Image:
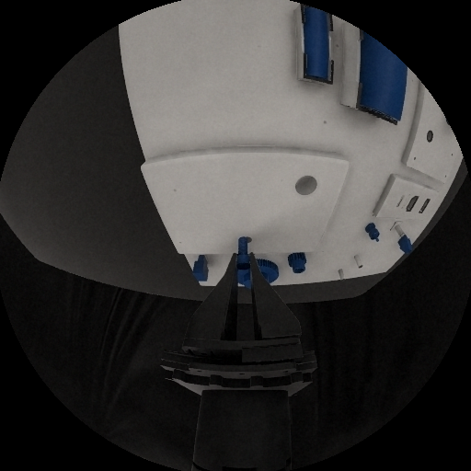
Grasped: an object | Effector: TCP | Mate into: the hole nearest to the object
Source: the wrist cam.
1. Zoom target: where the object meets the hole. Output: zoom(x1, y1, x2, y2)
zoom(190, 180, 290, 280)
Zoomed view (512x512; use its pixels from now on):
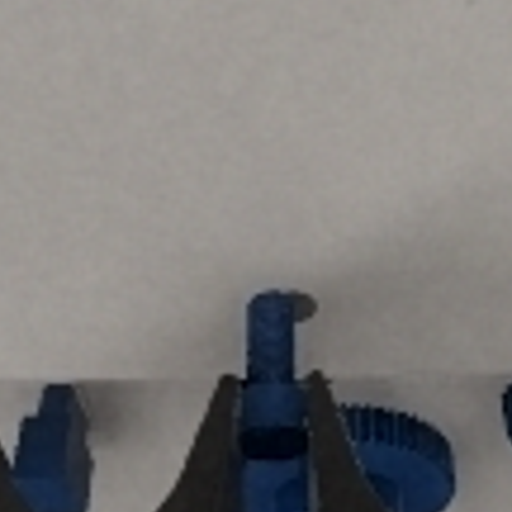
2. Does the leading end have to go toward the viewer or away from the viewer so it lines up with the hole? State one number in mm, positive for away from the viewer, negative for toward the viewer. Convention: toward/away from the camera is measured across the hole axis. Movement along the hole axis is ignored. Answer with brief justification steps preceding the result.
Leading end at [271, 305], hole at [292, 308]
Gap along the axis ≈ 0.6 mm
Pushed straight in, it lands at [271, 302]
Its miss has a component of 6.0 px toward the viewer
Scale that way ≈ 3.57 px/mm
Offset = 6.0 / 3.57 = 1.7 mm
Answer: 1.7
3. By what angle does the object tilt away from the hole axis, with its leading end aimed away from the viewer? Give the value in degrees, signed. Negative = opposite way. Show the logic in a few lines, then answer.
If it were straight, the object would be seen about 50° from end-on
It's seen about 52° from end-on
Its back end leans 52 - 50 = 2° away from the viewer, so its leading end points toward the viewer
Answer: -2
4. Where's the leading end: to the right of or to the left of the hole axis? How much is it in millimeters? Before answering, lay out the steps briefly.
Leading end at [271, 305], hole at [292, 308]
Gap along the axis ≈ 0.6 mm
Pushed straight in, it lands at [271, 302]
Its miss has a component of 21.0 px to the left
Scale that way ≈ 5.53 px/mm
Offset = 21.0 / 5.53 = 3.8 mm
Answer: left, 3.8 mm
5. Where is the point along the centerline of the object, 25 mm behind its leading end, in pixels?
[272, 426]
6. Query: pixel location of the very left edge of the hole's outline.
[267, 308]
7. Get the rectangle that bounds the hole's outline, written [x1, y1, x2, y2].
[267, 291, 317, 323]
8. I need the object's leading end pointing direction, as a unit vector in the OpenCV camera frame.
[0.02, -0.77, 0.64]
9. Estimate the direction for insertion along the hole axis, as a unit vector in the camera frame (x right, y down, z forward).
[0.02, -0.75, 0.66]
